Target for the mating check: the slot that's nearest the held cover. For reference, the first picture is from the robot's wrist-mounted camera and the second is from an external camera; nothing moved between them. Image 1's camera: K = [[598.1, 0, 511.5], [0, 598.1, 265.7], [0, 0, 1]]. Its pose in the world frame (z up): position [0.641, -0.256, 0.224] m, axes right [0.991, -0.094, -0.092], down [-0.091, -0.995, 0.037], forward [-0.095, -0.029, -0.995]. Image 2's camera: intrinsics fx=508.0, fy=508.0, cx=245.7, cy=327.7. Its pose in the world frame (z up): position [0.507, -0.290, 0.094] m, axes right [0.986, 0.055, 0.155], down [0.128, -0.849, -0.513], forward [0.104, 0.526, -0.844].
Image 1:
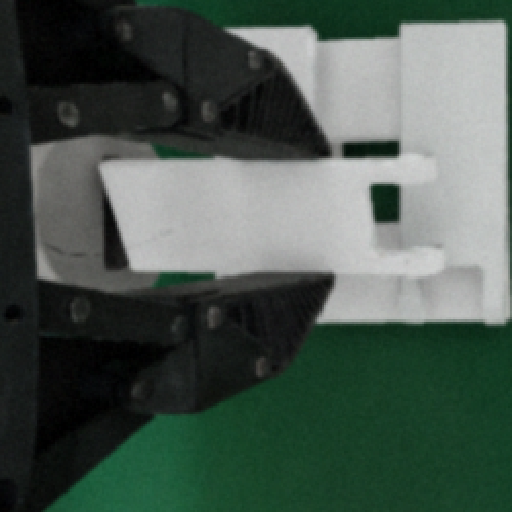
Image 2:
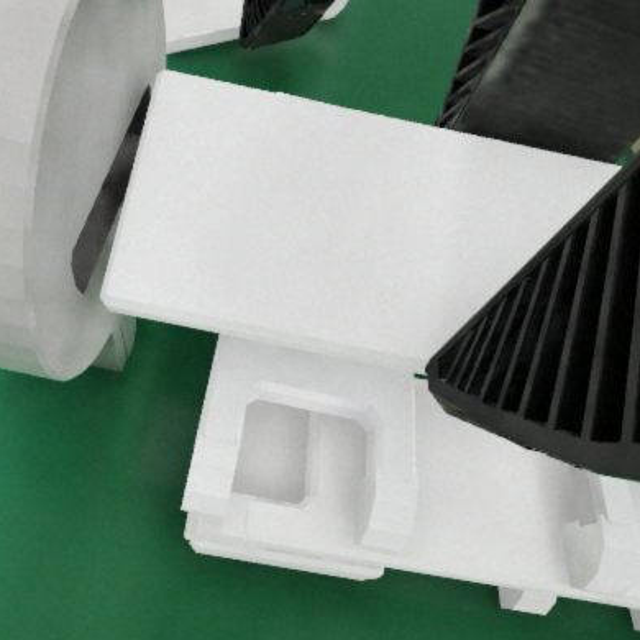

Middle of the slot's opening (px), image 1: (115, 213)
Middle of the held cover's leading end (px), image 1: (123, 215)
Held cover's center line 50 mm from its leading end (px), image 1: (264, 216)
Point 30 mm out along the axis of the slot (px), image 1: (201, 213)
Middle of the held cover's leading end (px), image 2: (133, 190)
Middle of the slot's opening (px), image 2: (117, 183)
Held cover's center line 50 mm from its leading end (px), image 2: (453, 256)
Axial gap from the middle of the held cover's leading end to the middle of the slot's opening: 3 mm
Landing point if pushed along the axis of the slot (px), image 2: (115, 186)
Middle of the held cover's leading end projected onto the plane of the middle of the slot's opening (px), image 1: (115, 215)
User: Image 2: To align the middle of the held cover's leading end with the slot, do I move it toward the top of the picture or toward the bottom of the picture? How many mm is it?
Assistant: Up, 1 mm
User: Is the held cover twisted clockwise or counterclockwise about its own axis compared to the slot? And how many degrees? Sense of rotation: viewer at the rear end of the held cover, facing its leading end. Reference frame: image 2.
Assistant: Counterclockwise, 21°
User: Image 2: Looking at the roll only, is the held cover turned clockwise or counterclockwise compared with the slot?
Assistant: Counterclockwise
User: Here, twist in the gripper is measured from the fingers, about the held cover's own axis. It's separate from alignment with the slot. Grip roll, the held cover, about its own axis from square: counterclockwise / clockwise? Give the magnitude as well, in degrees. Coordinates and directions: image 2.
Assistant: Counterclockwise, 19°
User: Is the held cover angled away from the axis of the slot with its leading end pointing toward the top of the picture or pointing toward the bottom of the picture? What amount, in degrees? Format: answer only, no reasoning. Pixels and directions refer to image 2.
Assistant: Down, 1°
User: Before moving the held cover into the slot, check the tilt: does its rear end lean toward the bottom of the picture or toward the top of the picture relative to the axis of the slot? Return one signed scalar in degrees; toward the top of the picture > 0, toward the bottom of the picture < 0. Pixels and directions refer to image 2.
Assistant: 1
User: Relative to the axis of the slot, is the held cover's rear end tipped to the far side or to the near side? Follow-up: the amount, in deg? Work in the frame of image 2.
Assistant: Near side, 1°
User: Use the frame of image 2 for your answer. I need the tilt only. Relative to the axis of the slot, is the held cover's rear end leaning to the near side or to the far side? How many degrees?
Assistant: Near side, 1°
